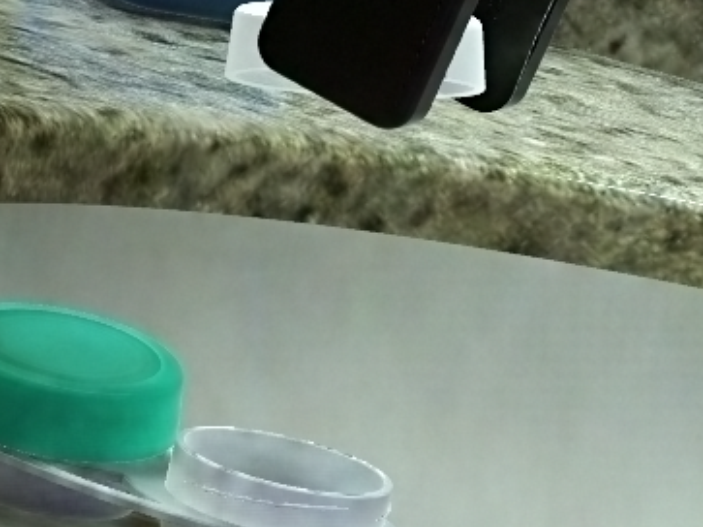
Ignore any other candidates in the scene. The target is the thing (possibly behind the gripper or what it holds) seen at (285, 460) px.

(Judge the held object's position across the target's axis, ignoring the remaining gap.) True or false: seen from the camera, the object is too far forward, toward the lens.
False
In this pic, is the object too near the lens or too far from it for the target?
Too far
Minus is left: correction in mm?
2.1 mm
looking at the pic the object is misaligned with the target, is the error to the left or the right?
to the left
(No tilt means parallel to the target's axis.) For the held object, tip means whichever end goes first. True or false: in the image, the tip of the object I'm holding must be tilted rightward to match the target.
False
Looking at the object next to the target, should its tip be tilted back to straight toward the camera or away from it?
Its tip should be tilted back away from the camera.
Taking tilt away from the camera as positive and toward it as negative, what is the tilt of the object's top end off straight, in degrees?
+4°
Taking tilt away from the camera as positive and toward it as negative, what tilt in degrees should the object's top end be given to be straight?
-4°
